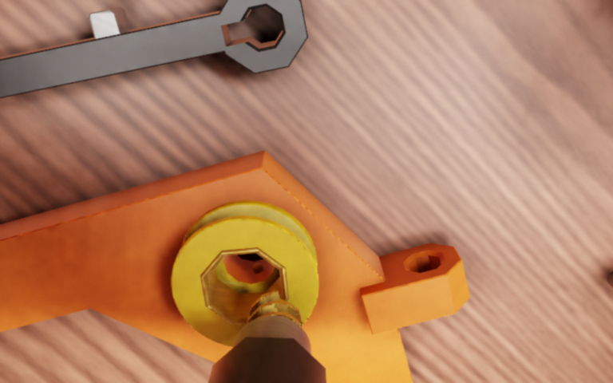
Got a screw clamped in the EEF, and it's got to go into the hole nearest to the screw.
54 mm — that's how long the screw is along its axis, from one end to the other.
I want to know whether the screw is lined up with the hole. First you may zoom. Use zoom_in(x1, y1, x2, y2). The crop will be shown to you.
zoom_in(130, 113, 400, 383)
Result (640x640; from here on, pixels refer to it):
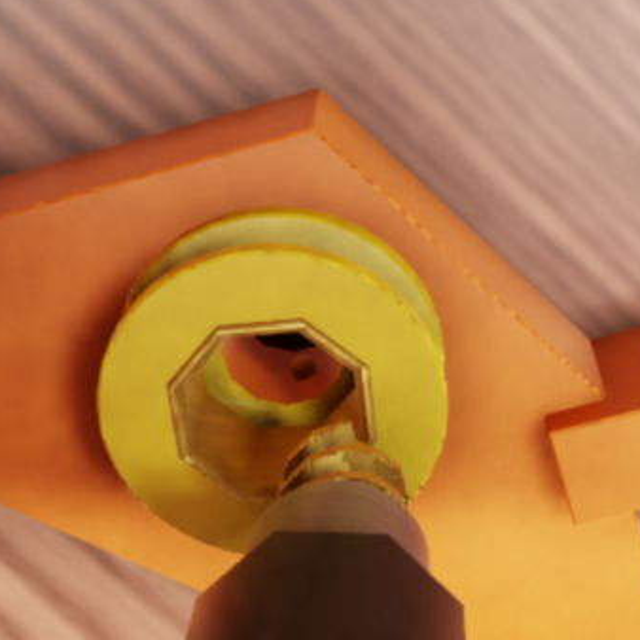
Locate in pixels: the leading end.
x=345, y=474
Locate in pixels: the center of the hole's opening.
x=272, y=414
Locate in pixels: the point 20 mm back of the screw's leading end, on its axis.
x=334, y=591
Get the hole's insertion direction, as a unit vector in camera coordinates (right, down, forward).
[-0.02, -0.36, 0.93]
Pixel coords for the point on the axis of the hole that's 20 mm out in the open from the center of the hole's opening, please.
x=253, y=537
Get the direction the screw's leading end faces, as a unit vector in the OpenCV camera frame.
[-0.01, -0.28, 0.96]
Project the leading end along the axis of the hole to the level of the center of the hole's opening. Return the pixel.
x=346, y=463
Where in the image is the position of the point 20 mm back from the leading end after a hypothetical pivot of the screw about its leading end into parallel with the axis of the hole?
x=338, y=606
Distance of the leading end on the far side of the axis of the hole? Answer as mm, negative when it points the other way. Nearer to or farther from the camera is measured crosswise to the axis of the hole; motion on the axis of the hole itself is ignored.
4.7
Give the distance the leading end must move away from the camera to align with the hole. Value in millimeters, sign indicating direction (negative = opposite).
-4.7
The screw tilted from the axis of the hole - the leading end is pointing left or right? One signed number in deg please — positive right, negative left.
1
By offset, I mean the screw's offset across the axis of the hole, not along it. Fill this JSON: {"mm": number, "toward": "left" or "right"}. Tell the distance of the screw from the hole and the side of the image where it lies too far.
{"mm": 7.6, "toward": "right"}
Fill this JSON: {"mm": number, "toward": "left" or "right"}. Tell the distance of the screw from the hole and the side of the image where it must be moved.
{"mm": 7.6, "toward": "left"}
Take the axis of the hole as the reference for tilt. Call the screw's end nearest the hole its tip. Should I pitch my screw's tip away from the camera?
No.
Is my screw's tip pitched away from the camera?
Yes.
